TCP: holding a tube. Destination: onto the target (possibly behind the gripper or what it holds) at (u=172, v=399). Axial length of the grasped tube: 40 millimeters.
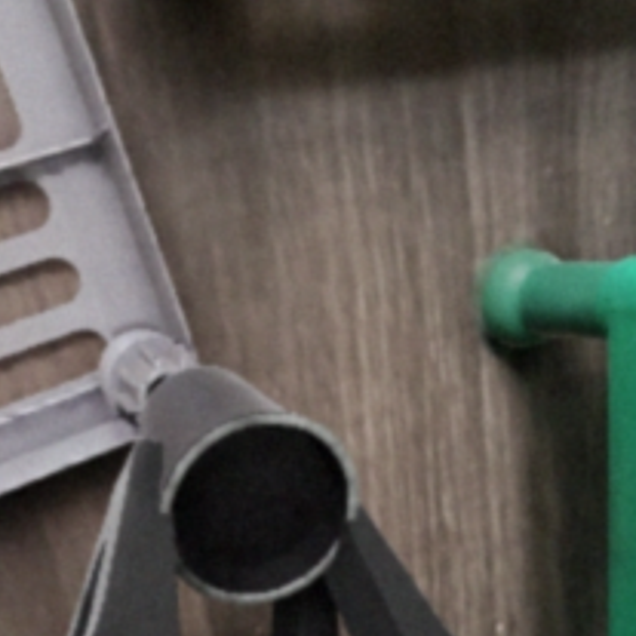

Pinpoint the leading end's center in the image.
(199, 422)
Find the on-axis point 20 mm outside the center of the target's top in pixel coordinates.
(192, 417)
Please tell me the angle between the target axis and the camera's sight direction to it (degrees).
15
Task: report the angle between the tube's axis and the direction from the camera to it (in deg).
22
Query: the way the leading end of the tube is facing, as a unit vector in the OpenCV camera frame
[-0.29, -0.32, 0.90]
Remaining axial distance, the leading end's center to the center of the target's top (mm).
Hard to tell from this far: about 15 to 30 mm. A closer look would help.
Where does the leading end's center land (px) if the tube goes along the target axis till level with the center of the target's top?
(173, 399)
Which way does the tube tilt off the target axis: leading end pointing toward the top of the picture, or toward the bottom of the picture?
up
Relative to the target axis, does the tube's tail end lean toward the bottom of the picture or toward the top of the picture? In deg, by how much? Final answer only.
6° down
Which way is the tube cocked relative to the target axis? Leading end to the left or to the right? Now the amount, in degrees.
2° right
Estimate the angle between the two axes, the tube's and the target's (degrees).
6
